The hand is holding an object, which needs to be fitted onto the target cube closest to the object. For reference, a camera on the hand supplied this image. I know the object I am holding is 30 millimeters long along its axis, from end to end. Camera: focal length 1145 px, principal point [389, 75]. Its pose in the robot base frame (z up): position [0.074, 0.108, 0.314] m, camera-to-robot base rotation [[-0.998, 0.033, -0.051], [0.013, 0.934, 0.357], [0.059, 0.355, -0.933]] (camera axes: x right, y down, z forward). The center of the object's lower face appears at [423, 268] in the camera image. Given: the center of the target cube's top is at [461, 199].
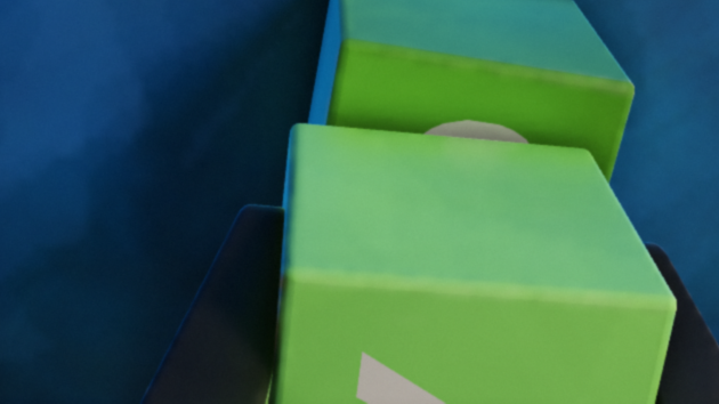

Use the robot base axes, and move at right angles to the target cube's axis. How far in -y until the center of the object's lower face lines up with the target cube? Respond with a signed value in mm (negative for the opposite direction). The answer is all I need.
7
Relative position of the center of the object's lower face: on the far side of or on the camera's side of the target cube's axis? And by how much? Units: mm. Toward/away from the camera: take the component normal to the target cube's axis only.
6 mm to the far side
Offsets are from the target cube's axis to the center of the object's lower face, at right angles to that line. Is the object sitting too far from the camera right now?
Yes
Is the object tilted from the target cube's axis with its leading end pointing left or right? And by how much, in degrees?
1 degree left
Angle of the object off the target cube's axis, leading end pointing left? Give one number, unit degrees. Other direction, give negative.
1
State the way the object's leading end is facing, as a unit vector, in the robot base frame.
[0.00, 0.03, -1.00]
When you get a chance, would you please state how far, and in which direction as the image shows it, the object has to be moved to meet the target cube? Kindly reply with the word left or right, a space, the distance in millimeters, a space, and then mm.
right 5 mm
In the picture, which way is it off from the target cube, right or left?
left
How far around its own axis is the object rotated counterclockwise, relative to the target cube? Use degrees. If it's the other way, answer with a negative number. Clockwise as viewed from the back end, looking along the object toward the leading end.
4
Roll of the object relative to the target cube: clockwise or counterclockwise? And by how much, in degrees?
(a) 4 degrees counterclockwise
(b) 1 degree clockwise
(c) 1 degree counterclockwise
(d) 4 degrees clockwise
a
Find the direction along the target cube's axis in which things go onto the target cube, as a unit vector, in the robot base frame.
[0.00, 0.00, -1.00]
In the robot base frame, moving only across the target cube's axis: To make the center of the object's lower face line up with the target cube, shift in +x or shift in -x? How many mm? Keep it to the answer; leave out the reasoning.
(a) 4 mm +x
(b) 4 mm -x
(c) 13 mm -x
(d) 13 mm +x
b
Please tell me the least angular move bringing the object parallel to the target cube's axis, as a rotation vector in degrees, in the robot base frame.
[-2, 0, 0]
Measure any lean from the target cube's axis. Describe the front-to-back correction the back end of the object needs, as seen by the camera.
Leaning away from the camera
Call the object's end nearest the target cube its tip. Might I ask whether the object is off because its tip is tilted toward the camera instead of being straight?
No
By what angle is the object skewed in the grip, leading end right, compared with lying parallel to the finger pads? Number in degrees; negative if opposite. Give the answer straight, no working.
0
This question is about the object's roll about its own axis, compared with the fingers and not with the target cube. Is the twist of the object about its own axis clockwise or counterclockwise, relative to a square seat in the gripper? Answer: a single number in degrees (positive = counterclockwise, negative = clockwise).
1
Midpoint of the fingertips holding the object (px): [423, 246]
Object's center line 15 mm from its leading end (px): [438, 349]
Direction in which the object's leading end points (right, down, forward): [-0.06, -0.33, 0.94]
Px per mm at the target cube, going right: 9.8
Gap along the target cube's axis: 2 mm
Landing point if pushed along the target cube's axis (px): [421, 259]
